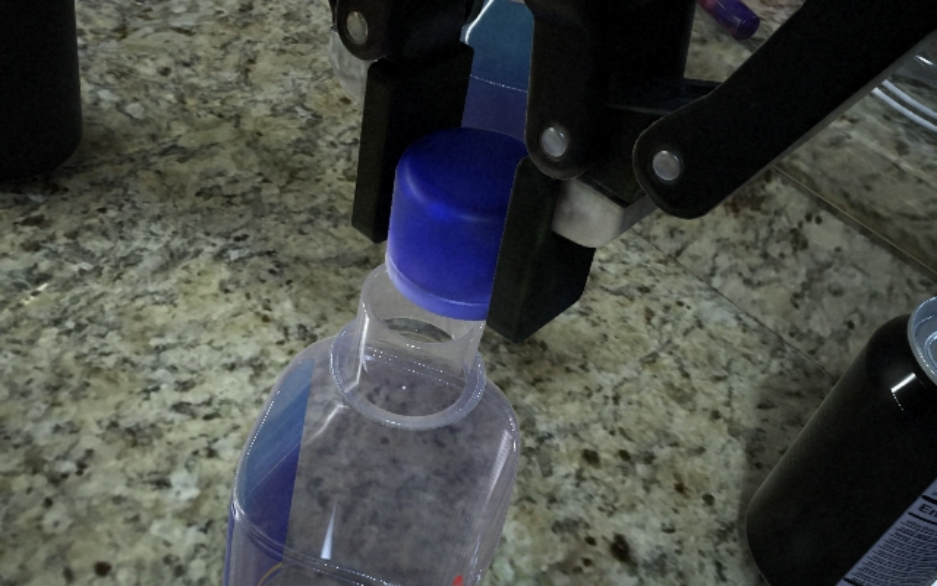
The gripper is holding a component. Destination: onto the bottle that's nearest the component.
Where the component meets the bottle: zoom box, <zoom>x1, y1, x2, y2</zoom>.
<zoom>280, 90, 600, 410</zoom>
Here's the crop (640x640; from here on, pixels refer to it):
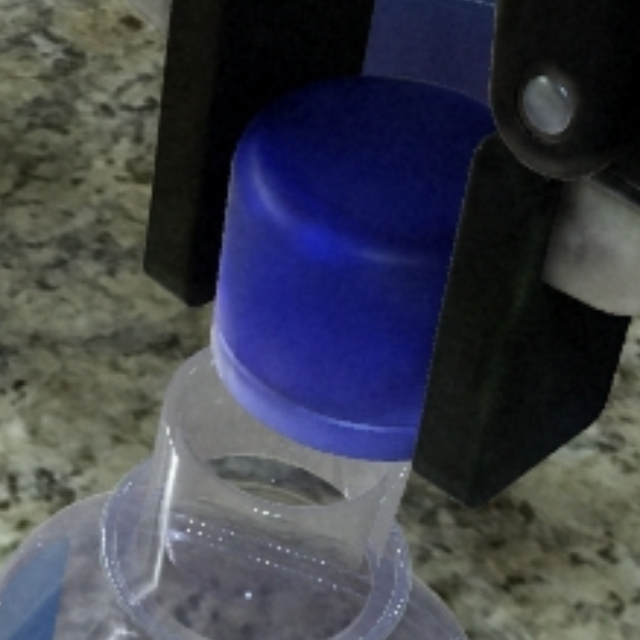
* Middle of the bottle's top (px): x=290, y=423
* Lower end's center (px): x=368, y=352
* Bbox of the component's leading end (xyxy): [211, 253, 524, 463]
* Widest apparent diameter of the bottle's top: 259 px
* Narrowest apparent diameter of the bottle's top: 181 px
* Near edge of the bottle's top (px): x=263, y=515
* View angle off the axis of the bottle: 45°
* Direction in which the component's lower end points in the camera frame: [-0.13, 0.73, 0.67]
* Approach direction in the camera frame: [-0.21, 0.69, 0.69]
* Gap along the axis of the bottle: 7.7 mm
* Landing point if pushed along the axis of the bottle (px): x=352, y=407
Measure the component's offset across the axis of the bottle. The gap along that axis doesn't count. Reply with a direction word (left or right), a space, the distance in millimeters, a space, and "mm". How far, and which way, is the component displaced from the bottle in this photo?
right 5.5 mm
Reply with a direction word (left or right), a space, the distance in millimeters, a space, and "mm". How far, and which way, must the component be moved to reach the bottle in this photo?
left 5.5 mm
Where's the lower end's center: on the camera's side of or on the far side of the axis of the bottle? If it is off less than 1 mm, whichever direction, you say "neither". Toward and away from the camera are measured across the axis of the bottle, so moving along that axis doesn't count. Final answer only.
Far side
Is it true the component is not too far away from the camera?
No
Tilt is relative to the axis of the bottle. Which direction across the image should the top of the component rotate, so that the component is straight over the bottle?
Right
